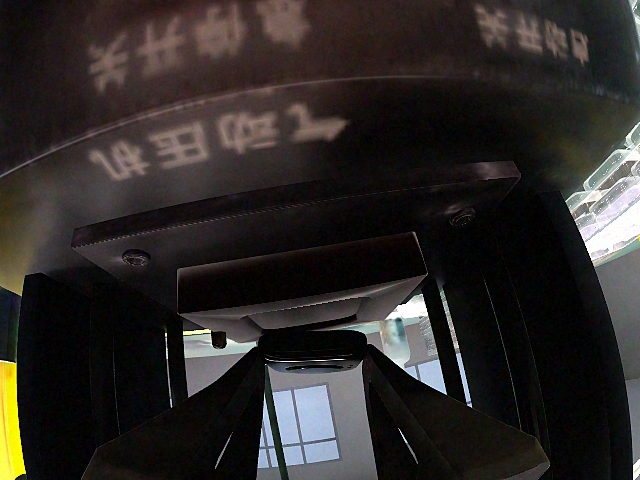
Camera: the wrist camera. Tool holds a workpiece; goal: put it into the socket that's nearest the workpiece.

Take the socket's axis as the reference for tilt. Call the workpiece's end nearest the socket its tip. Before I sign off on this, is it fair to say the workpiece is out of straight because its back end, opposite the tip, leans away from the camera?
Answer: No

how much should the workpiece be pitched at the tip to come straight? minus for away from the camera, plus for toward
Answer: +5°

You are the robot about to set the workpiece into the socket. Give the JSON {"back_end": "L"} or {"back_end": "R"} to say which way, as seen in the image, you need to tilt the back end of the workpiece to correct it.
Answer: {"back_end": "R"}

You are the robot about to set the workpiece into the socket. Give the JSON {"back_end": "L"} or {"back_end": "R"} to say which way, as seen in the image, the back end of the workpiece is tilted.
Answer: {"back_end": "L"}
